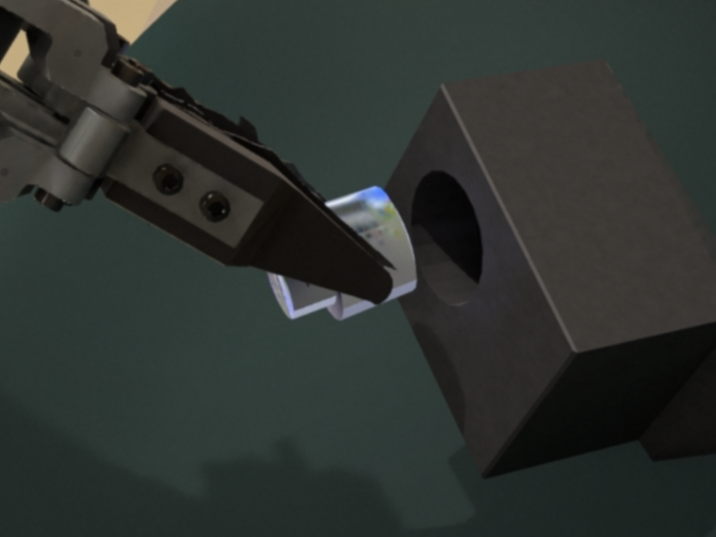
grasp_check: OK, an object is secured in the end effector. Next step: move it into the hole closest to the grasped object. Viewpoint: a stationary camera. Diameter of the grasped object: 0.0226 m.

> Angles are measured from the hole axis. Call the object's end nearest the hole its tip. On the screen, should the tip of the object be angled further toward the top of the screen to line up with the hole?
No
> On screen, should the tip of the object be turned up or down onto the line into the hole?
down
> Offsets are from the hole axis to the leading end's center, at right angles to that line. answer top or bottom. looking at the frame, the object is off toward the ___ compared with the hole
top
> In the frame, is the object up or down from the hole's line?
It's up from the line in the frame.
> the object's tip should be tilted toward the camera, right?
no
